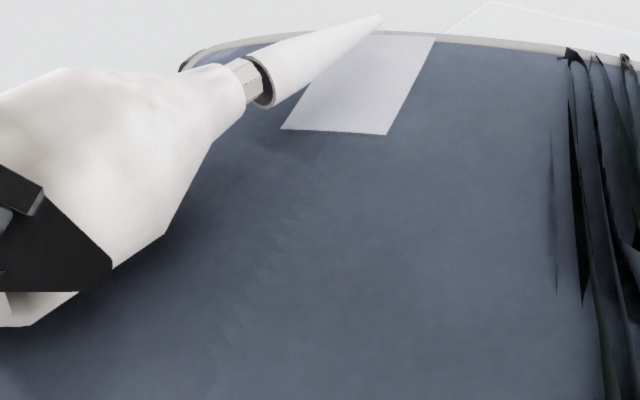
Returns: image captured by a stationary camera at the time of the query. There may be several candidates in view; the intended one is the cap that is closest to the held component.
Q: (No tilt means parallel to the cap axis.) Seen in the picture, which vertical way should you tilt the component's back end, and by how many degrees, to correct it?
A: Up, 2°

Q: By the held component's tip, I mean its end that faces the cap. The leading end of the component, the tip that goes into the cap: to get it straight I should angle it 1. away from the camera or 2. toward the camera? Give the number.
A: 2

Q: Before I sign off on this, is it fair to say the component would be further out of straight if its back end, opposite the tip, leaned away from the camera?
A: No

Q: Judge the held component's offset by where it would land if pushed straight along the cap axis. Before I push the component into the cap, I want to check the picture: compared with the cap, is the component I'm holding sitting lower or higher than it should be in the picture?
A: higher
